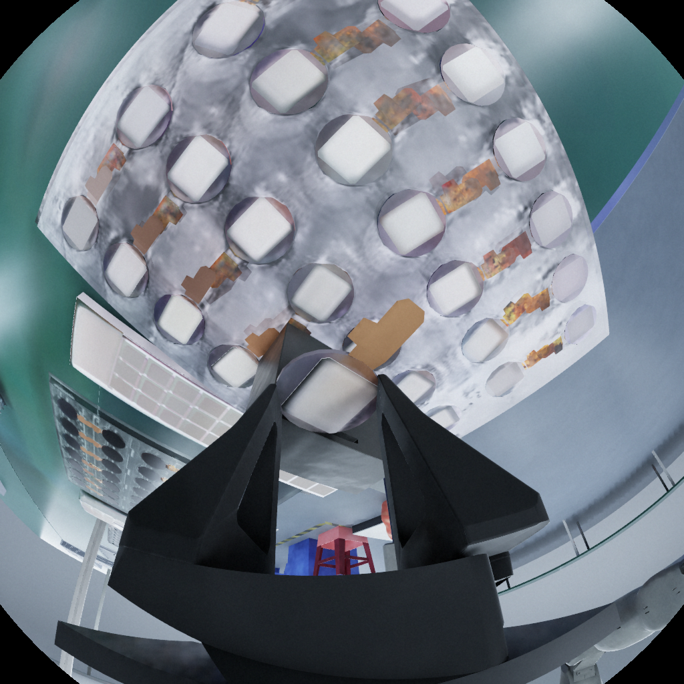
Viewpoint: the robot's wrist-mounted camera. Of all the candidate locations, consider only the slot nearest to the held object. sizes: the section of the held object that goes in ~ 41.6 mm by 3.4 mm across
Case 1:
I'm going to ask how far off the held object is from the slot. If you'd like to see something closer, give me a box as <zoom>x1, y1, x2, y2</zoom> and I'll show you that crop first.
<zoom>90, 150, 490, 550</zoom>
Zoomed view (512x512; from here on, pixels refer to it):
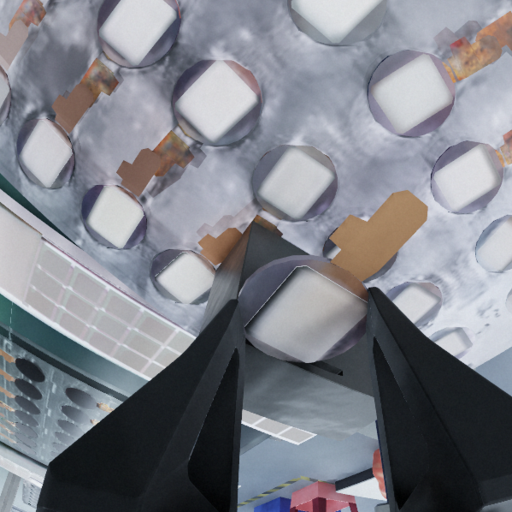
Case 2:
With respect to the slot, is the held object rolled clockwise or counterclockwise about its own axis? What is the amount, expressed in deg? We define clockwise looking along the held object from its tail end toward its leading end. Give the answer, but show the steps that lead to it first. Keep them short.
Across its leading end, its midline runs from (250, 344) to (288, 361)
Matched to the slot, that would run from (250, 344) to (288, 360)
So it's rolled about 2° clockwise
Answer: clockwise, 2 degrees
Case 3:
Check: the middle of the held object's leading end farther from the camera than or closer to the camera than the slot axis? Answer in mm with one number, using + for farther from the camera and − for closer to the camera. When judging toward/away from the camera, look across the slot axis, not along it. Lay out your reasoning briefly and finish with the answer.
Leading end at (269, 353), slot at (300, 355)
Gap along the axis ≈ 6.7 mm
Pushed straight in, it lands at (259, 362)
Its miss has a component of 35.1 px closer to the camera
Scale that way ≈ 1.78 px/mm
Offset = 35.1 / 1.78 = 19.7 mm
Answer: -19.7
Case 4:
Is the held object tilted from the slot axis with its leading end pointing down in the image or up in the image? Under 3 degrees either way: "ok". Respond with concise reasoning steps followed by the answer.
Leading end at (269, 353)
50 mm back along its center line: (364, 248)
If it were straight, that would be at (369, 253)
The difference has a component of 6.9 px up in the image
At about 3.7 px/mm, that's 6.9 / 3.7 = 1.9 mm
Its tail end leans asin(1.9 / 50) = 2° that way, so its leading end points down in the image
Answer: ok
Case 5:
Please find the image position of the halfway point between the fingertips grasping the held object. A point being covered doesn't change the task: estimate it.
(303, 307)
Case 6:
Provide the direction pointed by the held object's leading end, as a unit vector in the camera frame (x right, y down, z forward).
[-0.58, 0.70, 0.41]
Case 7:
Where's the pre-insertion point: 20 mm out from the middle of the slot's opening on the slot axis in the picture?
(333, 326)
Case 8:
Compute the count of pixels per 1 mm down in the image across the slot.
2.6
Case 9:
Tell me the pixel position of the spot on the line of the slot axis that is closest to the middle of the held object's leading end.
(311, 346)
